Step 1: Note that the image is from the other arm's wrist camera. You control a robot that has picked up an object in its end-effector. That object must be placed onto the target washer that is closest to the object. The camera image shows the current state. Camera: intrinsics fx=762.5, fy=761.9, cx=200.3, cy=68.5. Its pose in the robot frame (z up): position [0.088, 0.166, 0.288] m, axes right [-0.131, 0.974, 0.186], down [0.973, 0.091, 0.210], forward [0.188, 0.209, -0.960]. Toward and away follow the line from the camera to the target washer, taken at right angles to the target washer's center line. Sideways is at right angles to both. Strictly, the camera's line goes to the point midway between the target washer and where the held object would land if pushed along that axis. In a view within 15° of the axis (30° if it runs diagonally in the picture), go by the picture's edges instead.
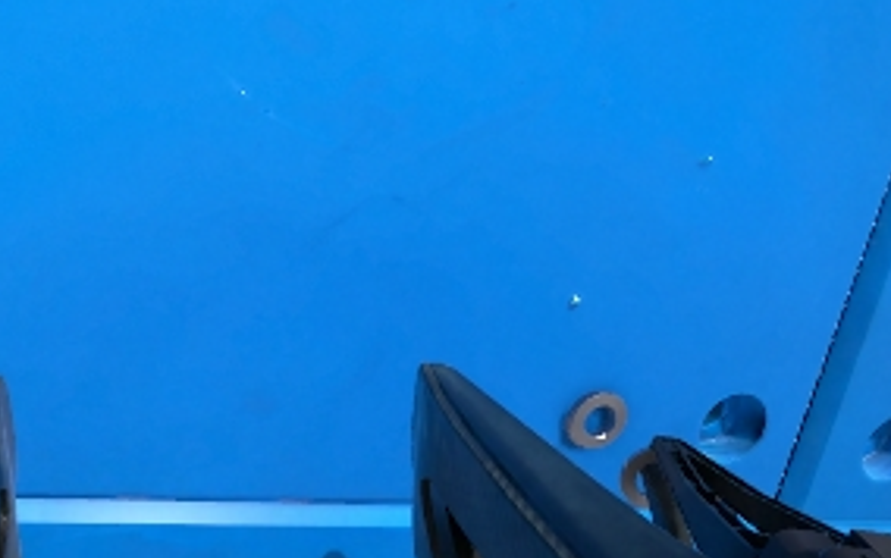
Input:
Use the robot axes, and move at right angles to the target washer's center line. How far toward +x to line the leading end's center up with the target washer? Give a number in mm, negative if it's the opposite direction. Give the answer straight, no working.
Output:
-2.0
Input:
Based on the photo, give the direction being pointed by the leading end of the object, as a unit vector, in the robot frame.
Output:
[0.04, 0.18, -0.98]
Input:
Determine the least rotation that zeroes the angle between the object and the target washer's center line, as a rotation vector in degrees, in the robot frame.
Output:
[-10, 3, 0]
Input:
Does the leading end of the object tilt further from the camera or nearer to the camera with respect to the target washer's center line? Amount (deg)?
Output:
further, 9.8°
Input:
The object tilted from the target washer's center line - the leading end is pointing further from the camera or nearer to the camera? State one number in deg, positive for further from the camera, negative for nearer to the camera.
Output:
+9.8
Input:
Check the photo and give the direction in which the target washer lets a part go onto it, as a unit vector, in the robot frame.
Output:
[0.00, 0.00, -1.00]
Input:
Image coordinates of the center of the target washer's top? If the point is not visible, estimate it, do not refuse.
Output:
(600, 422)
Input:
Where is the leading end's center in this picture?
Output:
(652, 476)
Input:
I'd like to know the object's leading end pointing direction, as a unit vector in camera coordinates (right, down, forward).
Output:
[-0.02, -0.15, 0.99]
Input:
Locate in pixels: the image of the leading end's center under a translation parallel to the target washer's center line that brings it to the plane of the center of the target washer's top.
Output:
(599, 425)
